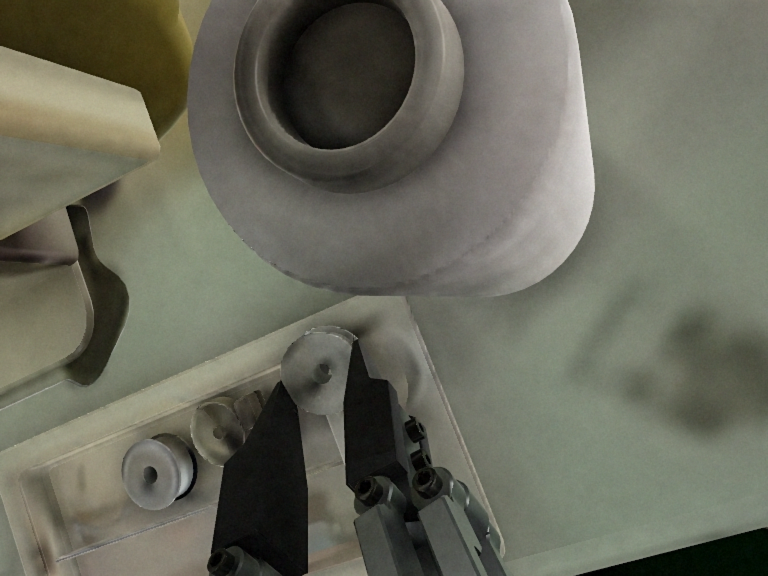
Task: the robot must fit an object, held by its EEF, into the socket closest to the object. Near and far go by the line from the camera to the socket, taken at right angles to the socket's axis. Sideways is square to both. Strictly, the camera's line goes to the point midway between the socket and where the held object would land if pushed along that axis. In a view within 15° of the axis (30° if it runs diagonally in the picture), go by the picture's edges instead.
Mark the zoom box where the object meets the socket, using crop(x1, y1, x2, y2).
crop(230, 230, 510, 510)
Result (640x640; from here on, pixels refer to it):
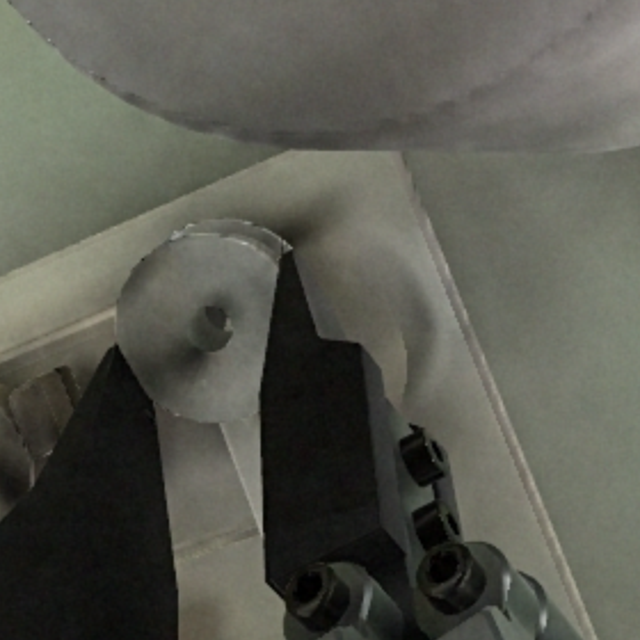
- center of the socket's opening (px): [311, 361]
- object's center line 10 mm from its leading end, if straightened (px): [197, 318]
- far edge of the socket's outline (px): [226, 395]
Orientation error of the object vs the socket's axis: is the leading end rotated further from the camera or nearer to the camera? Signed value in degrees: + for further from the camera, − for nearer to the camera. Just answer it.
6.2
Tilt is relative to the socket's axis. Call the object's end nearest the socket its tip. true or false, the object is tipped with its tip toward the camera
false
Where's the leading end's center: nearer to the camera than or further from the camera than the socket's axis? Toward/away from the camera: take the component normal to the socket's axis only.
further
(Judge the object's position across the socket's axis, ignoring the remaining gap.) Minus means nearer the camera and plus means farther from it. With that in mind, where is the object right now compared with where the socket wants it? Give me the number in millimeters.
+7.2 mm
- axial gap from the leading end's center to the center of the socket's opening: 3.8 mm
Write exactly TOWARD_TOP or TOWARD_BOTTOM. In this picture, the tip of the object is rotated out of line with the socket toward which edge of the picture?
TOWARD_TOP
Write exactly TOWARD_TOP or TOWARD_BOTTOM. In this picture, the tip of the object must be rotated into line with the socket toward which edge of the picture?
TOWARD_BOTTOM
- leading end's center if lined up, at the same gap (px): [302, 366]
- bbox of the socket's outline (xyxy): [220, 262, 406, 461]
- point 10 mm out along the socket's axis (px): [286, 374]
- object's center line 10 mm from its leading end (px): [210, 328]
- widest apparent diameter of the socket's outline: 201 px
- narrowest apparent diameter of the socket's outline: 184 px
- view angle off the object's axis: 20.2°
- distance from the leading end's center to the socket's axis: 13.4 mm
